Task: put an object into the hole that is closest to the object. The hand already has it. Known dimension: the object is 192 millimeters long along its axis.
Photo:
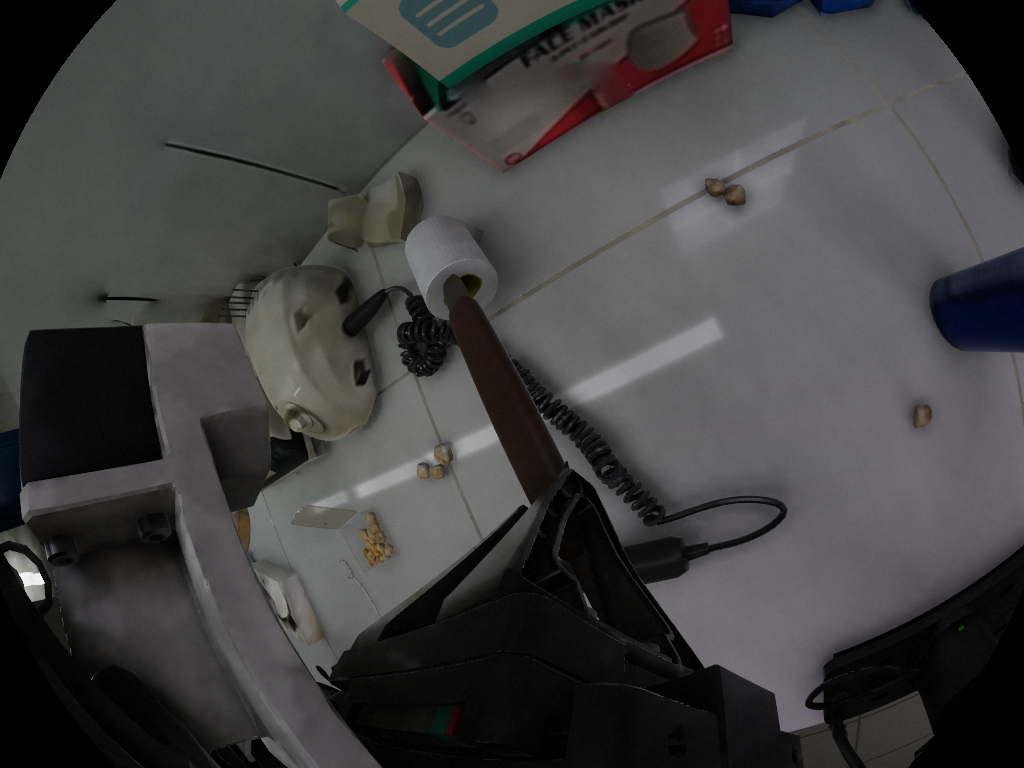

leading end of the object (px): [448, 279]
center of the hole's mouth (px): [462, 291]
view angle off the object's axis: 39.6°
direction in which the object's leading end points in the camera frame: [-0.39, -0.76, 0.53]
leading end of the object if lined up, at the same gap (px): [463, 292]
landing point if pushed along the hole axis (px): [447, 278]

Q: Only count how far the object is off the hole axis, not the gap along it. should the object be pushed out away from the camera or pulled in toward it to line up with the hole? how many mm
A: pushed out away from the camera, 14.4 mm

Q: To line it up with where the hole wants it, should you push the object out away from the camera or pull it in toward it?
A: Push out

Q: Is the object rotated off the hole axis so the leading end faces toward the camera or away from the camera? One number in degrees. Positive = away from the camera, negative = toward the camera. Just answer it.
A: 0.9

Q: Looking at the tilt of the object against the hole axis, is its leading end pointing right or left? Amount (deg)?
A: right, 1.2°
